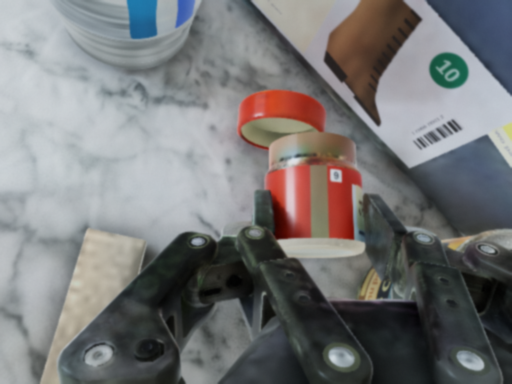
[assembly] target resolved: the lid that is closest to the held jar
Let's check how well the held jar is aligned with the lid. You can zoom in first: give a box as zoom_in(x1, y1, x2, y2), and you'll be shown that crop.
zoom_in(210, 100, 470, 360)
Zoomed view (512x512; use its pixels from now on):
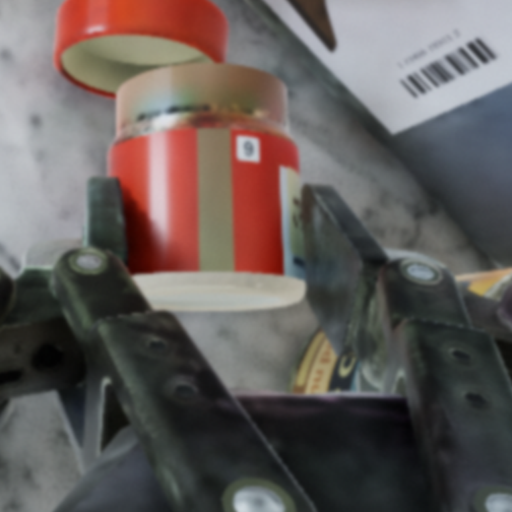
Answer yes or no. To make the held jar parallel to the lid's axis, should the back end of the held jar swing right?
No
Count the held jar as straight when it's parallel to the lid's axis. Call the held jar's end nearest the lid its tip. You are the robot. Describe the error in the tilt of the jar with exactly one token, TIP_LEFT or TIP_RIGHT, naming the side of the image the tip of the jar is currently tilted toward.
TIP_LEFT
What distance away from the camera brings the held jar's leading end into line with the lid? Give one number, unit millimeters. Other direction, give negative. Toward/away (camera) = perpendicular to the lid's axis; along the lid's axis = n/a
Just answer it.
+6
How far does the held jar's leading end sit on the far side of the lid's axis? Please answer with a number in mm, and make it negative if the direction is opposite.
-6
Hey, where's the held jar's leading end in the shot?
[200, 96]
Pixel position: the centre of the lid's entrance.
[138, 71]
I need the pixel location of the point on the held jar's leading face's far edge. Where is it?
[194, 124]
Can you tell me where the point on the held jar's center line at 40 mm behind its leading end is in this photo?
[203, 262]
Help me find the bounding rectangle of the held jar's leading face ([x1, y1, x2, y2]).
[116, 62, 286, 124]
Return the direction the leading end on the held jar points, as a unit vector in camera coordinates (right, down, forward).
[0.02, -0.97, 0.25]
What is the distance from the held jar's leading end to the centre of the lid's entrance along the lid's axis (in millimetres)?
8 mm
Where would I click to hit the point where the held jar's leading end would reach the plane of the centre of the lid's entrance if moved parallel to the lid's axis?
[202, 64]
